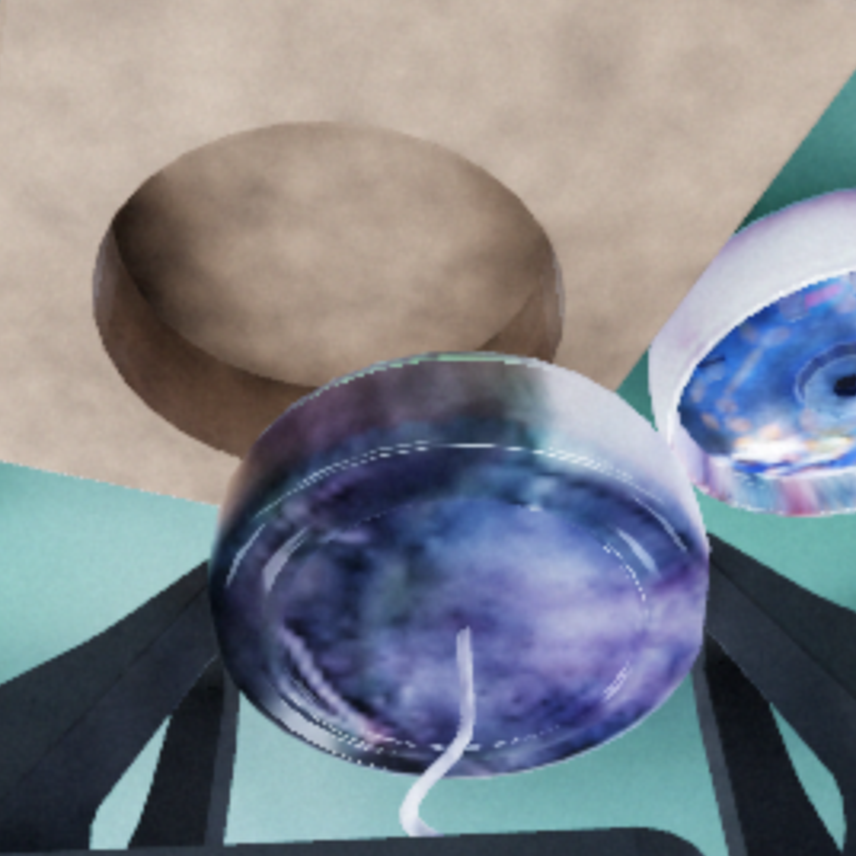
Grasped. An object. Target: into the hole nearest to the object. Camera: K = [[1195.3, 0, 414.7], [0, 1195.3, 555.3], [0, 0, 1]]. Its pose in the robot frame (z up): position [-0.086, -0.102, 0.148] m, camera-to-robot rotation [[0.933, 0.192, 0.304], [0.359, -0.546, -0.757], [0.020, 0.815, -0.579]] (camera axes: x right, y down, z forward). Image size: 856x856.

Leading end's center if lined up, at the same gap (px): (326, 499)
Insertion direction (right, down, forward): [-0.02, -0.82, 0.58]
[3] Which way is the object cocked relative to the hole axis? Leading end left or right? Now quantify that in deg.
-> Right, 1 degree
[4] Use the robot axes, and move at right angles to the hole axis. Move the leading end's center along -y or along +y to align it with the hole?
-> +y
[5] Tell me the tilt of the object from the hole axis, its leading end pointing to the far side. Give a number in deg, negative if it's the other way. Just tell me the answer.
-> 11
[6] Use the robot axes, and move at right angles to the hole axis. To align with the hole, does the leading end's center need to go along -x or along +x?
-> -x
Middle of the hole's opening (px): (331, 325)
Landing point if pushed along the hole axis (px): (447, 372)
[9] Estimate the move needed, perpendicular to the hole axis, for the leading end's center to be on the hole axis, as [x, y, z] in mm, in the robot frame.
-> [-19.4, 3.1, 0.0]
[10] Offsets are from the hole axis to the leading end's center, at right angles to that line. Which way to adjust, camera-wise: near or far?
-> Near.
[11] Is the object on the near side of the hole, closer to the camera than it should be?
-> No
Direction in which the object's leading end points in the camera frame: [0.00, -0.69, 0.73]
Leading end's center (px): (456, 542)
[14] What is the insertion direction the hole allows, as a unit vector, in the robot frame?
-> [0.00, 0.00, -1.00]
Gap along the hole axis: 31.7 mm
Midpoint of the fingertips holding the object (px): (458, 584)
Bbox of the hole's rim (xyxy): [92, 122, 565, 473]
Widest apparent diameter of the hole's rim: 473 px
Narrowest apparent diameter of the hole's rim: 349 px
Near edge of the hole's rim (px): (317, 120)
